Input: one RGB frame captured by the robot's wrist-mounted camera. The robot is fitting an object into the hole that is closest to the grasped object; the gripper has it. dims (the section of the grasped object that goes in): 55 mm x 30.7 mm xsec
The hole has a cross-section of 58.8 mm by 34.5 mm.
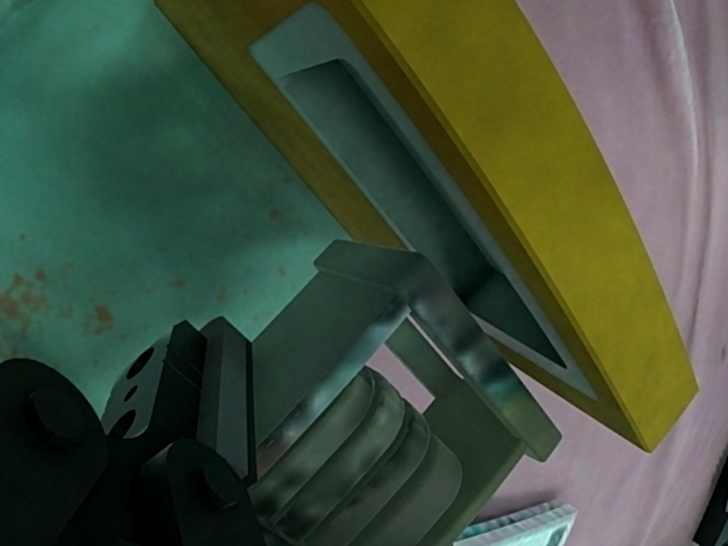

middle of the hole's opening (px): (422, 221)
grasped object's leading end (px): (454, 343)
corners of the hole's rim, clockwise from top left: (276, 77), (345, 56), (571, 372), (459, 306)
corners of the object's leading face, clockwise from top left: (332, 236), (424, 250), (566, 438), (471, 396)
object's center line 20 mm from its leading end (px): (387, 423)
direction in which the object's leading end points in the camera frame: [0.65, -0.68, 0.34]
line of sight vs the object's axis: 75°
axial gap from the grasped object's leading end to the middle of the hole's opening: 7.1 mm
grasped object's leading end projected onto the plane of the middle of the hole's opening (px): (479, 316)
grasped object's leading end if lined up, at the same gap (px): (389, 253)
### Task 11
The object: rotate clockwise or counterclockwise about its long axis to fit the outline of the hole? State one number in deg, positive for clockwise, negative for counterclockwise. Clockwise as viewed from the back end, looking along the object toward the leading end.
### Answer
+1
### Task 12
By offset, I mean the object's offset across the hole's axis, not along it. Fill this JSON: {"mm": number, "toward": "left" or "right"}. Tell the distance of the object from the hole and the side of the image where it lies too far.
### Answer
{"mm": 18.7, "toward": "right"}
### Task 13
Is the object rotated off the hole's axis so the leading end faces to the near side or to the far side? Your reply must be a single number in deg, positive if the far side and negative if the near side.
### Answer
+9
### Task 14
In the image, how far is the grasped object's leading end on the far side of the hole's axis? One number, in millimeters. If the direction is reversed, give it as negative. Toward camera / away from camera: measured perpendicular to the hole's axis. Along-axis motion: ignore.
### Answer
+23.4
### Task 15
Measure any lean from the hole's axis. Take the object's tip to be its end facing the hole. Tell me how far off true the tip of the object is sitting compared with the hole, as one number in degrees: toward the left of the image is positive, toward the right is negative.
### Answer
5°
